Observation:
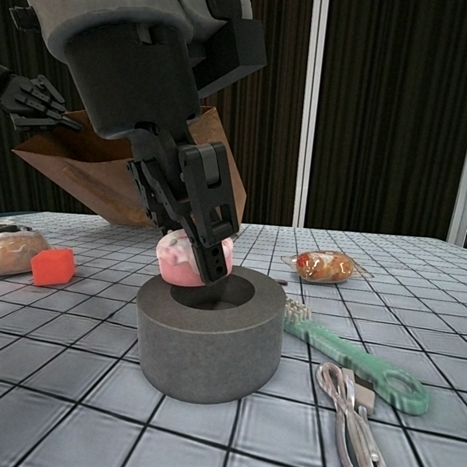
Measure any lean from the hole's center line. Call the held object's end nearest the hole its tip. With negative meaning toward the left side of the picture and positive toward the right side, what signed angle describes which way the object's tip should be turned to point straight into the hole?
-4°
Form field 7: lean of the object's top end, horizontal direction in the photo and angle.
Left, 4°
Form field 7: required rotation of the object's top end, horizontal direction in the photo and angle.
Right, 4°
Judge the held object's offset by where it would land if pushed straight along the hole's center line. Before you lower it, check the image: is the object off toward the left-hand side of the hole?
Yes
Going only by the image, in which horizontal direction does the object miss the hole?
Leftward
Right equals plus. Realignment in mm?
13.8 mm
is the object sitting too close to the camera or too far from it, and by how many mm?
too far from the camera, 28.1 mm
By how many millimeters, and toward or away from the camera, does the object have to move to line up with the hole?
28.1 mm toward the camera.
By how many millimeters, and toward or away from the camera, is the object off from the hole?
28.1 mm away from the camera.
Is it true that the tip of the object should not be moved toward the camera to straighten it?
No
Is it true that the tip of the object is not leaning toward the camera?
Yes
